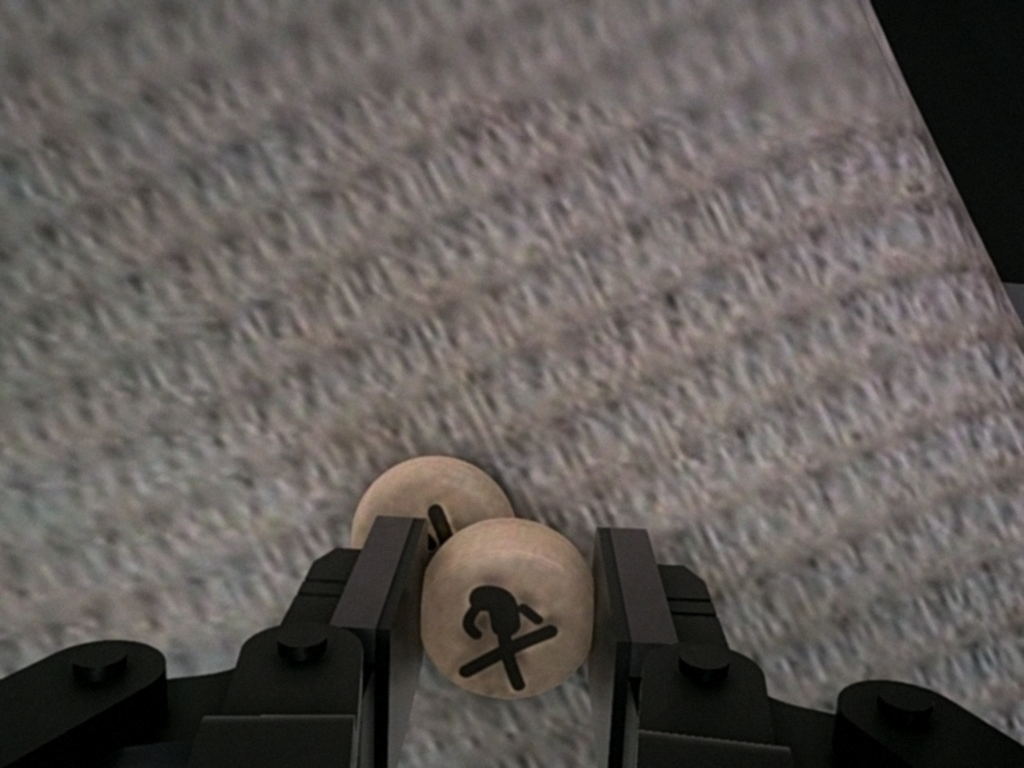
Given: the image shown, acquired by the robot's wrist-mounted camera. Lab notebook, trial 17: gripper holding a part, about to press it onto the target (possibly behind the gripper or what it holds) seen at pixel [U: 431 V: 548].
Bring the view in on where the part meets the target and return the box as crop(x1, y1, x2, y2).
crop(270, 298, 740, 768)
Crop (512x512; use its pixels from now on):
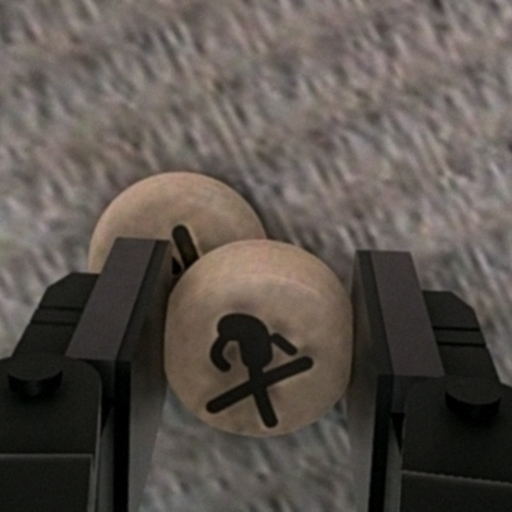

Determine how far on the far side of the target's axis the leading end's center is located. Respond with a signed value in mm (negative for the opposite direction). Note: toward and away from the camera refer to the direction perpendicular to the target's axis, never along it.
2.0

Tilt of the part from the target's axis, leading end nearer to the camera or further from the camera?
nearer

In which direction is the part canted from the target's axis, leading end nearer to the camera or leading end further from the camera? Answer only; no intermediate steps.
nearer
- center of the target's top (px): [175, 272]
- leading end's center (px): [260, 315]
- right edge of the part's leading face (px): [349, 330]
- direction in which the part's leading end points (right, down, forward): [0.03, -0.37, 0.93]
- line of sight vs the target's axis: 16 degrees
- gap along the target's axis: 5.1 mm
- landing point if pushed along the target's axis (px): [261, 303]
